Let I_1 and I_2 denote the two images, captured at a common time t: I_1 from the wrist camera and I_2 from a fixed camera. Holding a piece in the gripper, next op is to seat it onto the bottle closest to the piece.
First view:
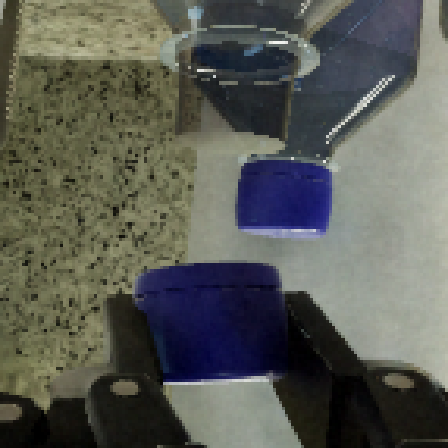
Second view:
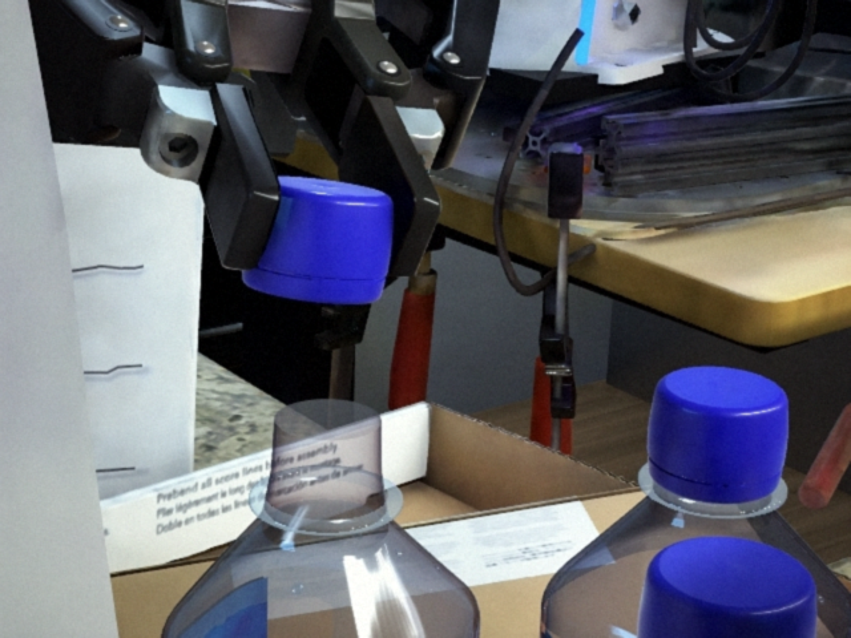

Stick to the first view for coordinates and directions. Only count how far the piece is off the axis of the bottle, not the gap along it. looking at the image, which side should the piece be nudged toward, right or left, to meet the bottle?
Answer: right
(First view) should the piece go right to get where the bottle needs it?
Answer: yes
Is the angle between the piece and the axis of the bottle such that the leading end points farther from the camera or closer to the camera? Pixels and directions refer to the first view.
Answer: farther
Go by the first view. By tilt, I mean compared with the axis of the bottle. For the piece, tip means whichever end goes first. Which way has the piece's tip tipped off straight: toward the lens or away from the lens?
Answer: Away from the lens, by 4.5°.
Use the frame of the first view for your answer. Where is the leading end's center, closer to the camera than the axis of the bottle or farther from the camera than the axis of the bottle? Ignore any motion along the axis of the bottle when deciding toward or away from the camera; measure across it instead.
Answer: closer
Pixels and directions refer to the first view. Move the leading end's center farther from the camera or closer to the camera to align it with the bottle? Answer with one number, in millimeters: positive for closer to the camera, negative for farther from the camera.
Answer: -3.7
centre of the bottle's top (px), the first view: [229, 143]
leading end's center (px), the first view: [204, 273]
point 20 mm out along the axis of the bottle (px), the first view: [220, 237]
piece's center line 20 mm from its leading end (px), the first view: [212, 372]
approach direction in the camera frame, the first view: [0.11, -0.99, 0.09]
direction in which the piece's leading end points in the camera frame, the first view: [-0.04, -0.98, 0.19]
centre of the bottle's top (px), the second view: [327, 418]
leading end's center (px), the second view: [311, 290]
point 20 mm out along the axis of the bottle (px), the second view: [329, 329]
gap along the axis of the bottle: 28.0 mm
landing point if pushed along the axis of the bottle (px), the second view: [309, 414]
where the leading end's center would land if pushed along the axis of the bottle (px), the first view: [217, 138]
